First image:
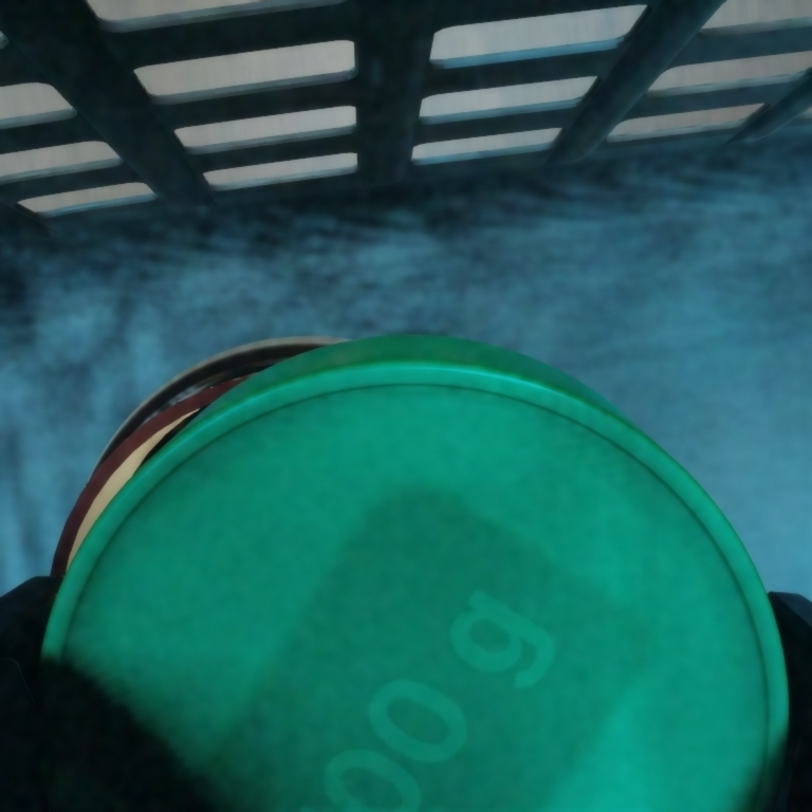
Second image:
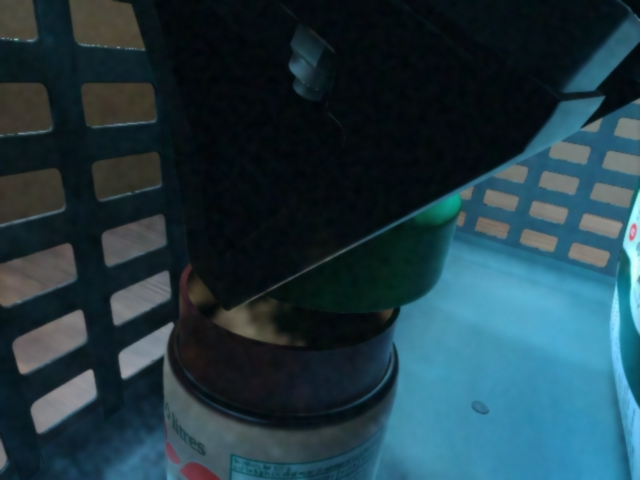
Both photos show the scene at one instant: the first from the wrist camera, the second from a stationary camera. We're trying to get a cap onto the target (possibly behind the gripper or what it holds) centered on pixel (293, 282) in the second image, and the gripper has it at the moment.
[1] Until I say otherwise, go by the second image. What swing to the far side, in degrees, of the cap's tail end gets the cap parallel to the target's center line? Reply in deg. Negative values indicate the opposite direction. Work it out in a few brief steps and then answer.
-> If it were straight, the cap would be seen about 67° from end-on
It's seen about 62° from end-on
Its tail end leans 67 - 62 = 5° to the near side, so its leading end points to the far side
Answer: 5

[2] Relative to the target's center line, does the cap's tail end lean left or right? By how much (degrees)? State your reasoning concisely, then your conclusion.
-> Leading end at (324, 237)
10 mm back along its center line: (330, 205)
If it were straight, that would be at (329, 204)
The difference has a component of 0.7 px right
At about 3.63 px/mm, that's 0.7 / 3.63 = 0.2 mm
Its tail end leans asin(0.2 / 10) = 1° that way, so its leading end points left
Answer: right, 1°

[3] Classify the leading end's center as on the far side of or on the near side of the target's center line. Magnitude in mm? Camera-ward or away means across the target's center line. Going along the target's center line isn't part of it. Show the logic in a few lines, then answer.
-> The second image: leading end at (324, 237), target at (293, 282)
The first image: leading end at (411, 644), target at (300, 620)
Let g be the gap along the axis, d the offset away from the second image's camera, and s the offset to the right in the second image
s ≈ 7.1 mm
In the second image it looks 13.6 mm out along the axis: 0.87 g + 0.49 d - 0.02 s = 13.6
In the first image it looks 0.8 mm out along the axis: 0.31 g - 0.68 d + 0.66 s = 0.8
Solving: g = 10.0 mm, d = 10.3 mm
Answer: far side, 10.3 mm

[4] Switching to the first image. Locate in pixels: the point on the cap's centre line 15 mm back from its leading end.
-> (411, 711)

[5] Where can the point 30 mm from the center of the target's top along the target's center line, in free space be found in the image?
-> (282, 729)

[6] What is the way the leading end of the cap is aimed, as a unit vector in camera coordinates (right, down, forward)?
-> [0.00, -0.15, 0.99]

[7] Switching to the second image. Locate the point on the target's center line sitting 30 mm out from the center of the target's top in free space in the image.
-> (305, 175)

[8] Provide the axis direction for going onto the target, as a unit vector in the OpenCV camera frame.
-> [-0.12, 0.91, 0.39]

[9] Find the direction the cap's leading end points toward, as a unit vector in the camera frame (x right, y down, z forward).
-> [-0.14, 0.86, 0.48]

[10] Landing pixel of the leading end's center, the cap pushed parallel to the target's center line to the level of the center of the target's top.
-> (320, 268)

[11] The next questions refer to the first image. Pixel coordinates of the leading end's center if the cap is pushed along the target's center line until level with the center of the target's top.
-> (405, 616)

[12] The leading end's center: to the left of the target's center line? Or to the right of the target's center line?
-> right

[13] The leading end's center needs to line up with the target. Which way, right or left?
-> left
